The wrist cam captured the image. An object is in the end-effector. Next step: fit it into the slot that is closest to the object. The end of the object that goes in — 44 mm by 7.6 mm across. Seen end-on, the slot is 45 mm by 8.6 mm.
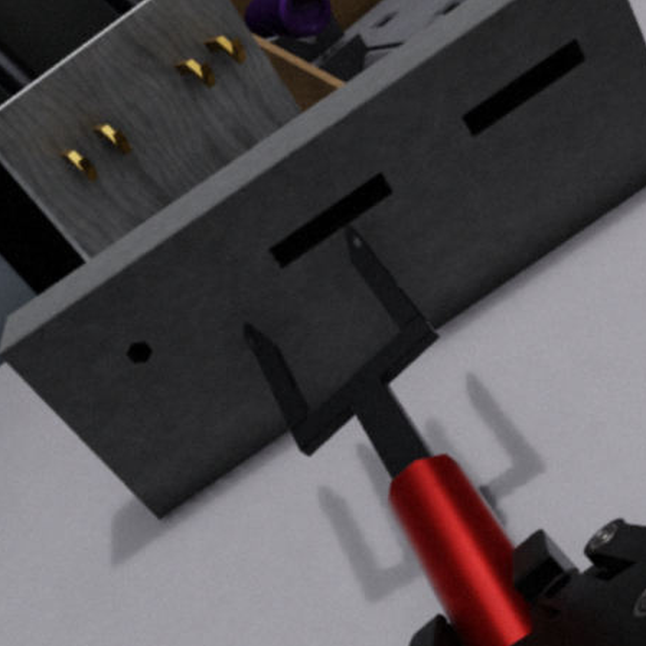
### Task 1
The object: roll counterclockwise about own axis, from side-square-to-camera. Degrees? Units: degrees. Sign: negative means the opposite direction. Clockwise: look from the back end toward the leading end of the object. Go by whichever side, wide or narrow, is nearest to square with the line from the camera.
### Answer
16
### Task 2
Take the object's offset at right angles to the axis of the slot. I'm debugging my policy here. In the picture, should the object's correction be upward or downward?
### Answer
Upward
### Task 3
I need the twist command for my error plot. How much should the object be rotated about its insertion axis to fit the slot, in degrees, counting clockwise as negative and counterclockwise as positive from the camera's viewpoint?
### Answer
-12°
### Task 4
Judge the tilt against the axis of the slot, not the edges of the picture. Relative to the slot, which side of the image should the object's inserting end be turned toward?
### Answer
Right
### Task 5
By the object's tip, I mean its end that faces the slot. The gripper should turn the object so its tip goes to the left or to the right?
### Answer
So the tip goes to the right.
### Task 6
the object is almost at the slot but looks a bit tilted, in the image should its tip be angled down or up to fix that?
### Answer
its tip should be angled down.
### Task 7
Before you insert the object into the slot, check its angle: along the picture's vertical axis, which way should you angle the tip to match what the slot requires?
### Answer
Down
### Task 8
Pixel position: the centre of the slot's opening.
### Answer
(331, 220)
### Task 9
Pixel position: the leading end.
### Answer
(298, 278)
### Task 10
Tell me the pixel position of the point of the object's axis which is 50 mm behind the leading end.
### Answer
(364, 387)
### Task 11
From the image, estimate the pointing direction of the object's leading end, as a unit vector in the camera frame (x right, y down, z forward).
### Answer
[-0.33, -0.50, 0.80]
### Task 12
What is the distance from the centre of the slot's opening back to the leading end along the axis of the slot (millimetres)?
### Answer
30.2 mm
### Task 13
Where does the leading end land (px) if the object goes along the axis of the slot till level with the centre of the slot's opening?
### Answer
(278, 244)
